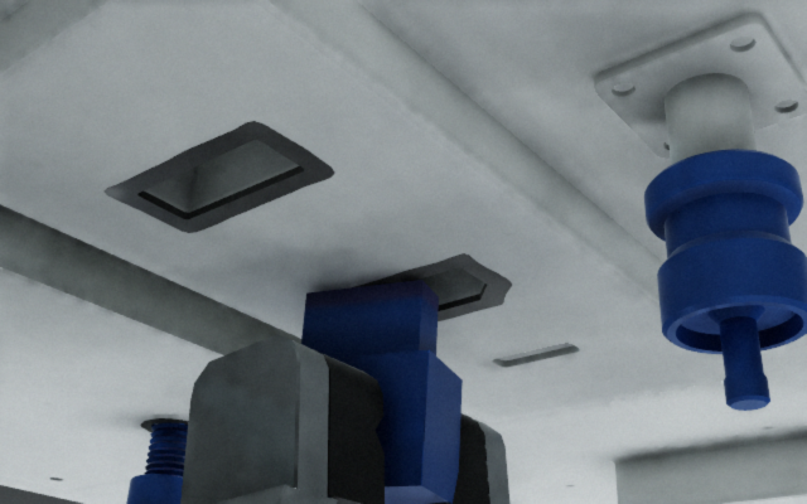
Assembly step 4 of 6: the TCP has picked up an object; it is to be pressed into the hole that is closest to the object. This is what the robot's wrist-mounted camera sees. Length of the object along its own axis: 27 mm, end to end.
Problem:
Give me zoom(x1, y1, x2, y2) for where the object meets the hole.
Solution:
zoom(200, 124, 580, 504)
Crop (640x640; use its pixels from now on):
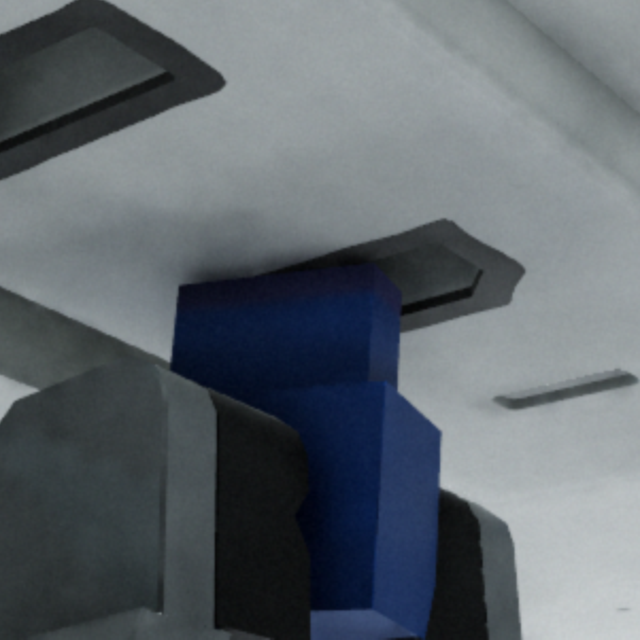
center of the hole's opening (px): (378,291)
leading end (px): (294,293)
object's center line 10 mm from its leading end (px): (285,412)
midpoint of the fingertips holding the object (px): (268,440)
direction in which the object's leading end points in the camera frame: [0.06, -0.90, 0.43]
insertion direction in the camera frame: [0.03, -0.89, 0.45]
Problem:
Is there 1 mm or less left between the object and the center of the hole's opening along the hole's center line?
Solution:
yes
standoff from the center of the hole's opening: 0.6 mm
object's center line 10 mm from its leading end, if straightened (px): (288,411)
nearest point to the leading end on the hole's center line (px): (378,298)
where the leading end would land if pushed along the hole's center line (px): (294,286)
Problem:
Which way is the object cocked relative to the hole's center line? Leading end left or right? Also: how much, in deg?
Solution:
1° right
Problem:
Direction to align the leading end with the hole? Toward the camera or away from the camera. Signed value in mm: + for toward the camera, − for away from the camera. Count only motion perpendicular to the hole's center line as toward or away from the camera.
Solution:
-0.4
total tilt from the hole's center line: 2°
